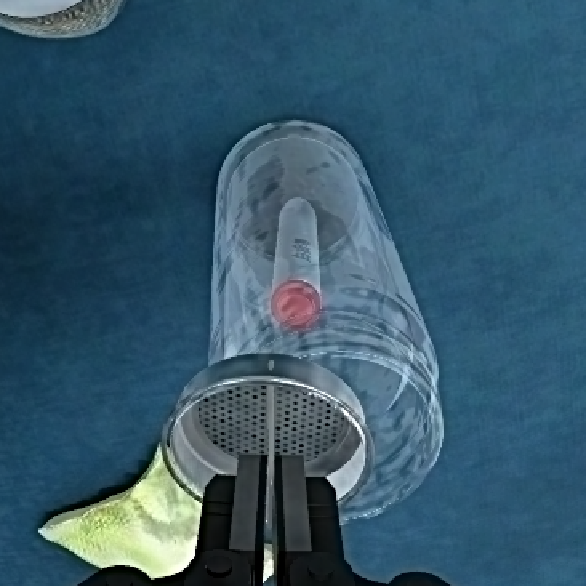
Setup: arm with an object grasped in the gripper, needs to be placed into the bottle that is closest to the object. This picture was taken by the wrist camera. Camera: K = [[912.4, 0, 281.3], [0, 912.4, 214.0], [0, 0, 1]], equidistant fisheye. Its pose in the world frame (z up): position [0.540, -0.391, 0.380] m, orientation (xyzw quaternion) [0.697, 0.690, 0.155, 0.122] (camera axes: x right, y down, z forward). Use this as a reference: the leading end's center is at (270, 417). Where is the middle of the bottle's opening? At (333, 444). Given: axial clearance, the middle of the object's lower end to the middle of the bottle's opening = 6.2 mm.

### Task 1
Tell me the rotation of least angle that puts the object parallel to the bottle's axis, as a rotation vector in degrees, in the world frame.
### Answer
[-6, -9, 0]
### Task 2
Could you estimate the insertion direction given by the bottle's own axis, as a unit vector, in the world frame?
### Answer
[0.00, 0.00, -1.00]
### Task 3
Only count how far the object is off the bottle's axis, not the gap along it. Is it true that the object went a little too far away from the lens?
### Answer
No
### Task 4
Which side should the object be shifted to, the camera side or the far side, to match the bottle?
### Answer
The far side, 15.5 mm.
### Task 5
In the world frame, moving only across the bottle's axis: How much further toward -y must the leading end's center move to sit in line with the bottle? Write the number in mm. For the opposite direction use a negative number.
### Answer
-16.5
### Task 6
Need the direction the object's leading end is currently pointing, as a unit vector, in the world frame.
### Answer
[-0.16, 0.11, -0.98]
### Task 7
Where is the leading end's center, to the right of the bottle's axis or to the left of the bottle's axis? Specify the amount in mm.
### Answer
left, 14.9 mm
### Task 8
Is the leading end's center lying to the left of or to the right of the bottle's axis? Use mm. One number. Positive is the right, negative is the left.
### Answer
-14.9
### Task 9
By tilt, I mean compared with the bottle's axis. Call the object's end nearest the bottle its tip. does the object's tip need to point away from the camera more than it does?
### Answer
yes
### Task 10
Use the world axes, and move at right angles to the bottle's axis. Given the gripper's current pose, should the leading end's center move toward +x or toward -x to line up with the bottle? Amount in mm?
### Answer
+x, 13.9 mm
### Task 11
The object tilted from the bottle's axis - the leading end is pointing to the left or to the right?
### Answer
right
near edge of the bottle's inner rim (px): (324, 358)
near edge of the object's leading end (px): (259, 350)
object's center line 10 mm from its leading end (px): (267, 446)
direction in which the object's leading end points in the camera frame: [0.06, -0.53, 0.85]
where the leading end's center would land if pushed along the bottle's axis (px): (269, 402)
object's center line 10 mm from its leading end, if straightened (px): (272, 441)
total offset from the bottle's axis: 21.5 mm
